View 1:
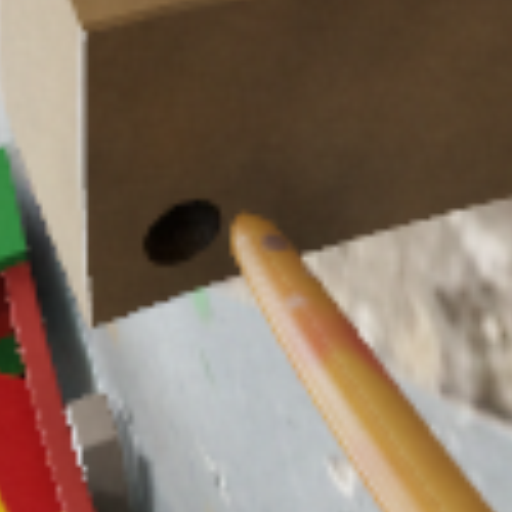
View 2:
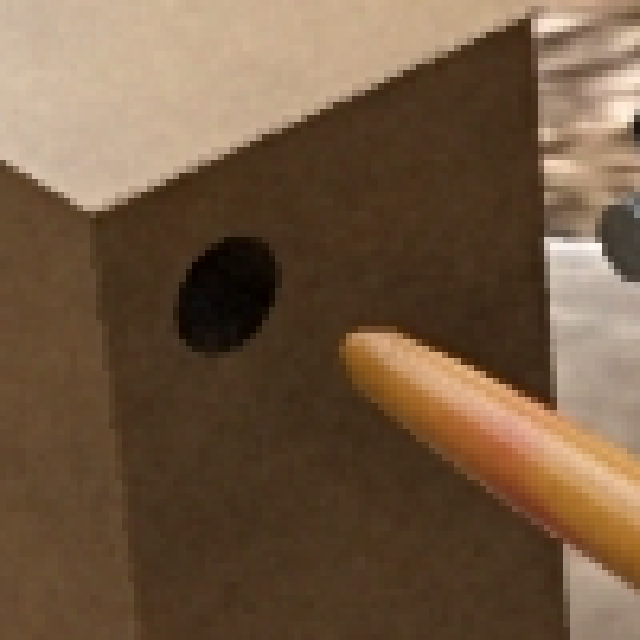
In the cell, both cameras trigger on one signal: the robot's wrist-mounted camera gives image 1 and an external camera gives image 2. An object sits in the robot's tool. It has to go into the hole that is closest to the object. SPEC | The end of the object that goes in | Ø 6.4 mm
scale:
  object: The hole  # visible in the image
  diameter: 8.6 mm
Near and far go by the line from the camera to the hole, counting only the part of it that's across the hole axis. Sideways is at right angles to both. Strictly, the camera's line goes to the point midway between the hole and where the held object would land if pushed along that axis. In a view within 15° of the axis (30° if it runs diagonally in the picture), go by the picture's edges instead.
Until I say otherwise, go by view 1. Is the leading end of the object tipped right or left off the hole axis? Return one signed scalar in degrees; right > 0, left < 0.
-3
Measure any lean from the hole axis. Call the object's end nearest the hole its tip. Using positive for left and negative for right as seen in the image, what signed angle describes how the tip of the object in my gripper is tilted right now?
3°
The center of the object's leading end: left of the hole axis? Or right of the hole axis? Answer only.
Right
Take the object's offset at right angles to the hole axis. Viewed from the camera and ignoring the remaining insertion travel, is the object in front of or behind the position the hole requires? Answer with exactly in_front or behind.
in_front
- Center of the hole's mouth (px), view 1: (182, 233)
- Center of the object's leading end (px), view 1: (242, 220)
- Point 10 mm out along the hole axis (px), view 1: (217, 302)
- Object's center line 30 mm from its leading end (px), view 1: (394, 451)
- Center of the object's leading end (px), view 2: (351, 345)
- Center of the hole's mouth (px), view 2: (227, 295)
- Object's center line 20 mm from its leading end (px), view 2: (556, 473)
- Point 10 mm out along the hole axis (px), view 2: (323, 352)
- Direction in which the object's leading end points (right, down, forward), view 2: [-0.68, -0.42, 0.60]
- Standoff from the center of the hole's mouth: 6 mm
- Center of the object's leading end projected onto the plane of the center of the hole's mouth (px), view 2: (297, 313)
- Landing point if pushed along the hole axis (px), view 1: (221, 182)
